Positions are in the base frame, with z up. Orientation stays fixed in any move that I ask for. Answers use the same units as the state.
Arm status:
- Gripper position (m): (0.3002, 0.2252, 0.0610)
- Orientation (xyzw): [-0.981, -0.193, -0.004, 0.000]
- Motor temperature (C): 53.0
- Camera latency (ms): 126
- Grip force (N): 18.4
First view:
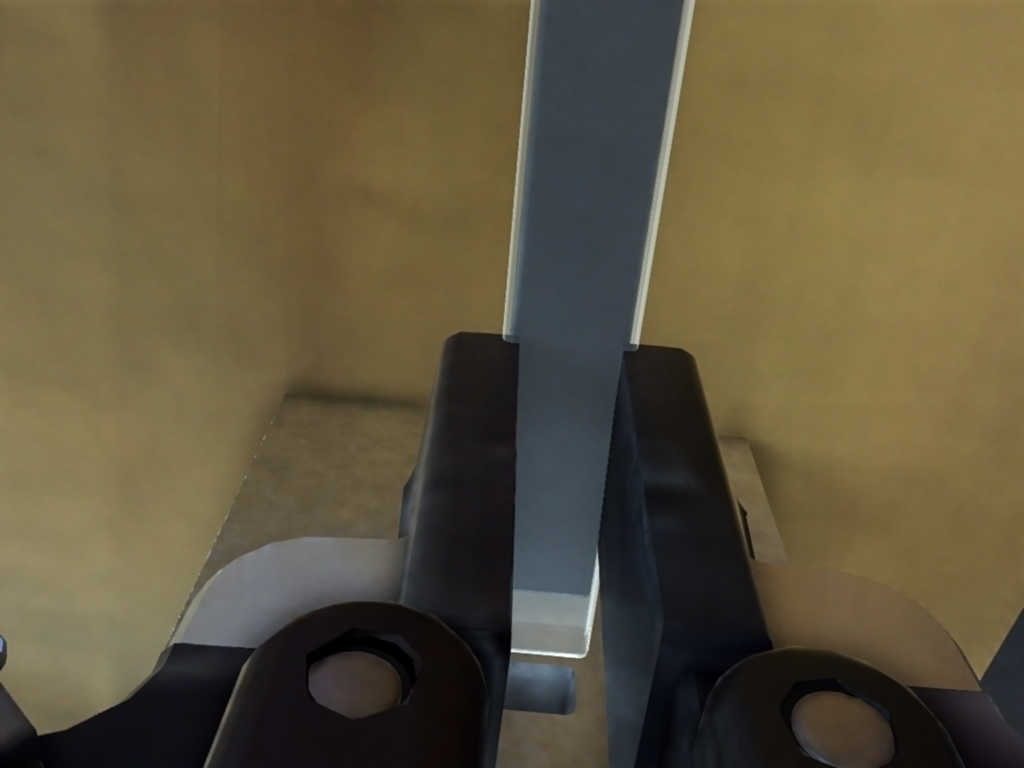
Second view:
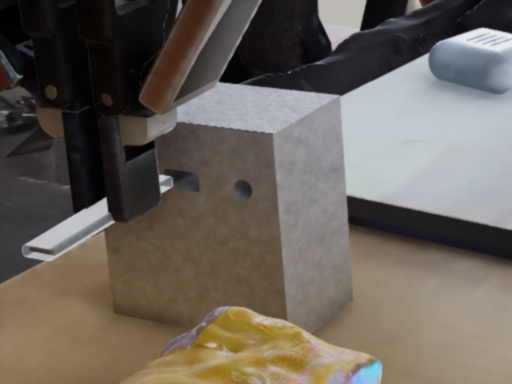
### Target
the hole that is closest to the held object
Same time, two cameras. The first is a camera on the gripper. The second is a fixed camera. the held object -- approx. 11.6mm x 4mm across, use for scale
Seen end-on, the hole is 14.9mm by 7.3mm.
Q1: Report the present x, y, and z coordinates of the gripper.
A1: (0.3002, 0.2252, 0.0610)
